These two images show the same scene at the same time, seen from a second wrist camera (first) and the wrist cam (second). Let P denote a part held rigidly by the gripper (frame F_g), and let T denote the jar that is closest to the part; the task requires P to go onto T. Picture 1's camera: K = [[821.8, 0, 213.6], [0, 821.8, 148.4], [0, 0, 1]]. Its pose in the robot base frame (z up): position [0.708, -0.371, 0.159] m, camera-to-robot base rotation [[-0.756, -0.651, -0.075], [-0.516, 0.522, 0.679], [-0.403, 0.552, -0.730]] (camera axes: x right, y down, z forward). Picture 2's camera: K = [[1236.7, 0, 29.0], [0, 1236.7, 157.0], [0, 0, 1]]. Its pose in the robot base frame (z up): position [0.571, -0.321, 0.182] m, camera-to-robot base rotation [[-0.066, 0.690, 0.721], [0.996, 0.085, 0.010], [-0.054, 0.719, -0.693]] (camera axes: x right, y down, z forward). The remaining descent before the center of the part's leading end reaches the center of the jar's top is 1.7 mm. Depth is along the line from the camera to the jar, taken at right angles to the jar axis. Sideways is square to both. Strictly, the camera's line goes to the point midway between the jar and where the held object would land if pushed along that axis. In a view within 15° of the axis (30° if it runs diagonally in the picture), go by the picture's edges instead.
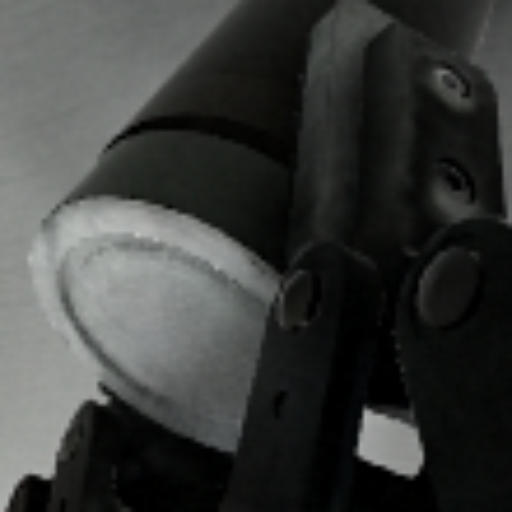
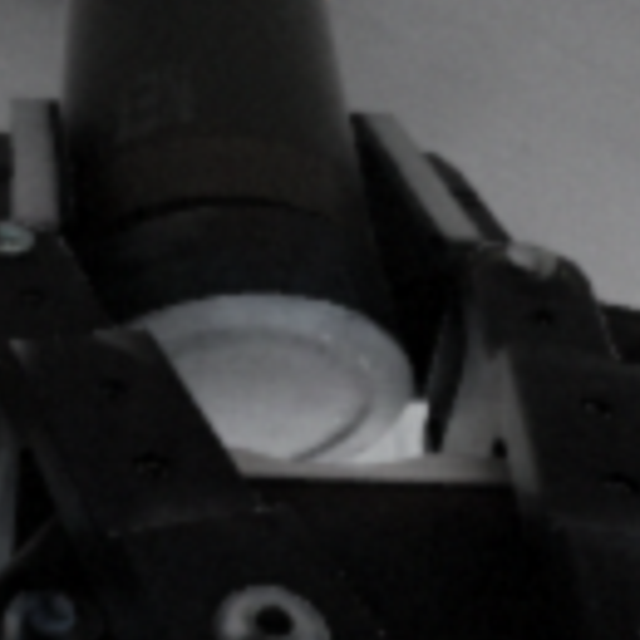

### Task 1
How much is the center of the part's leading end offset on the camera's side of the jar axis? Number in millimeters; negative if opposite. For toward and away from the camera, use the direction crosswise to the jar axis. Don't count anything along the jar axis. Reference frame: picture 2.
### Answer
0.4
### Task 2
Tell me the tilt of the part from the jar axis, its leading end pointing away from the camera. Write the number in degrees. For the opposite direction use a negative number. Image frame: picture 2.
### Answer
-1
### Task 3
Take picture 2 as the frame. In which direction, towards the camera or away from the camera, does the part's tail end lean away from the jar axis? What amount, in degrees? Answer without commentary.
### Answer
1 degree away
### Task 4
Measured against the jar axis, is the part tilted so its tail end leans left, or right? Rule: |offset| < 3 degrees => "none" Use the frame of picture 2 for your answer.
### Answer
Right
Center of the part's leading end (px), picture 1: (226, 263)
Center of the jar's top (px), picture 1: (229, 250)
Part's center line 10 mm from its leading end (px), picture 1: (188, 322)
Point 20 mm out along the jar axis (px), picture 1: (157, 369)
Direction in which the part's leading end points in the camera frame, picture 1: [0.45, -0.59, 0.68]
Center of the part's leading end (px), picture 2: (216, 315)
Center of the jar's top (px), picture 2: (212, 306)
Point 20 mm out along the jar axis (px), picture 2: (220, 451)
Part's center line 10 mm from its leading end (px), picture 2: (227, 386)
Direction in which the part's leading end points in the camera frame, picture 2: [-0.02, -0.73, 0.68]
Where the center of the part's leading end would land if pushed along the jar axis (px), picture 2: (216, 304)
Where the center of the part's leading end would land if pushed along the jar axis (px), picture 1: (231, 254)
